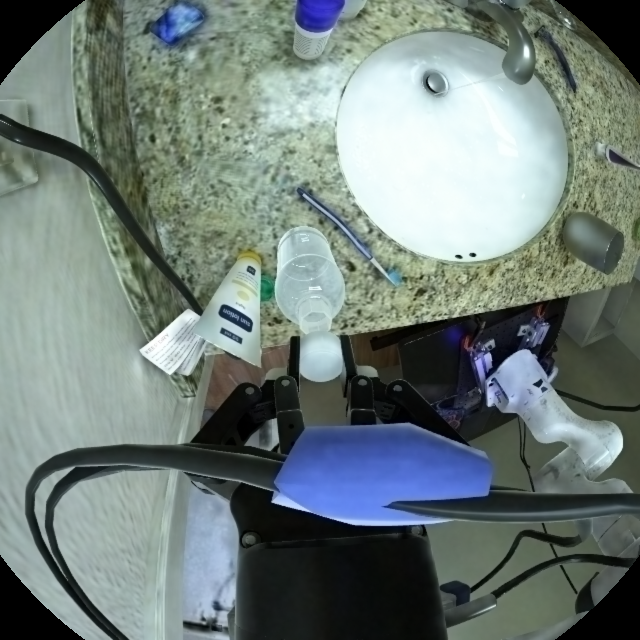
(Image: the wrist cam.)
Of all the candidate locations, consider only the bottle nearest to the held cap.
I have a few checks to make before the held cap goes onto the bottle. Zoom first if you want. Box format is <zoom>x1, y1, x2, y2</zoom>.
<zoom>270, 290, 370, 390</zoom>
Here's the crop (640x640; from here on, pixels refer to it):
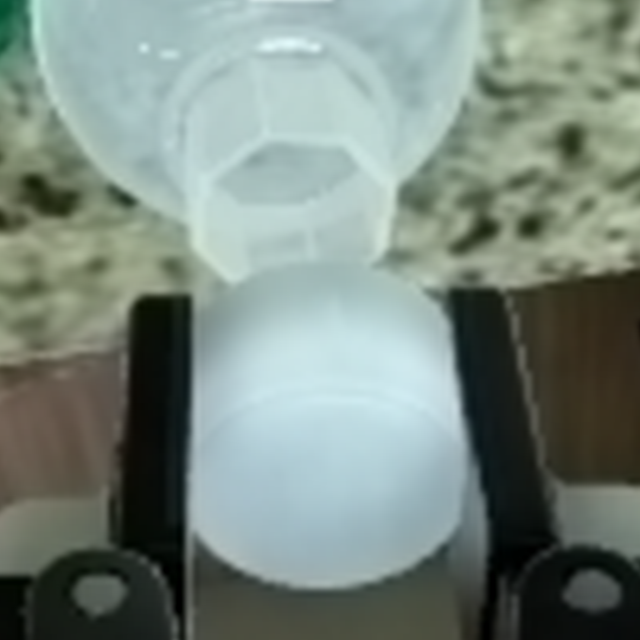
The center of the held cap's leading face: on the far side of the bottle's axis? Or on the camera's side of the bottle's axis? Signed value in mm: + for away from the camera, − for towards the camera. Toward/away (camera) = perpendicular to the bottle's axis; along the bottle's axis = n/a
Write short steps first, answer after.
Leading end at (320, 368), bottle at (294, 218)
Gap along the axis ≈ 18.4 mm
Pushed straight on, it lands at (299, 261)
Its miss has a component of 43.7 px away from the camera
Scale that way ≈ 7.25 px/mm
Offset = 43.7 / 7.25 = 6.0 mm
=> +6.0
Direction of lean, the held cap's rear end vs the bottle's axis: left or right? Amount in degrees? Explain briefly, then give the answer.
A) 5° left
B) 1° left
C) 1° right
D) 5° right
Leading end at (320, 368)
10 mm back along its center line: (323, 435)
If it were straight, that would be at (332, 433)
The difference has a component of 9.0 px left
At about 10.11 px/mm, that's 9.0 / 10.11 = 0.9 mm
Its rear end leans asin(0.9 / 10) = 5° that way, so its leading end points right
=> A
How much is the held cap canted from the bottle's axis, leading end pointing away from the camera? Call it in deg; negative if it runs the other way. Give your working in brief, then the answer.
Leading end at (320, 368)
10 mm back along its center line: (323, 435)
If it were straight, that would be at (332, 433)
The difference has a component of 0.5 px away from the camera
At about 7.35 px/mm, that's 0.5 / 7.35 = 0.1 mm
Its rear end leans asin(0.1 / 10) = 1° that way, so its leading end points towards the camera
=> -1
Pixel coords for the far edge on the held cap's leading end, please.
(339, 466)
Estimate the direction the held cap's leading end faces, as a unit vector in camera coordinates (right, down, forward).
[-0.04, -0.59, 0.81]
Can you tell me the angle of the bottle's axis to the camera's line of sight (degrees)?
36°
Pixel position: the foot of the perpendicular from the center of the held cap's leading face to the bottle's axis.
(314, 323)
